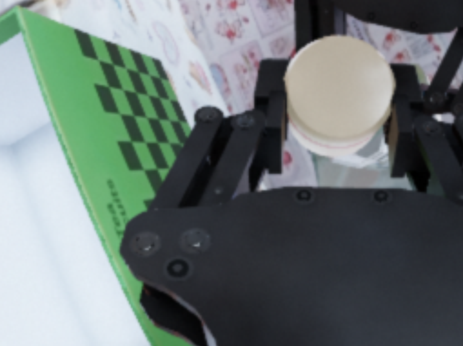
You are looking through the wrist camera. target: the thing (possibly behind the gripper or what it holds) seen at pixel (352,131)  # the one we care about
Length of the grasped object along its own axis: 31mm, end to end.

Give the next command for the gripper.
Swing the grasped object's rear end 15° left and 11° toward the bottom of the picture, pivoting on its leading end. Shift the grasped object 4.9 mm right and 6.8 mm toward the bottom of the picture. Then guide it straight on.
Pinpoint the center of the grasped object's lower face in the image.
(333, 110)
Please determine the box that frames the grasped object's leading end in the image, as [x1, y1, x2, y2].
[286, 66, 380, 156]
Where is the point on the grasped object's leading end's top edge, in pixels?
(332, 65)
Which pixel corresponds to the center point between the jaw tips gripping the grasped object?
(336, 76)
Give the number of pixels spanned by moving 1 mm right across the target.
3.0
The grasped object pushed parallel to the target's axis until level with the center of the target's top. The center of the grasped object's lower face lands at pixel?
(337, 111)
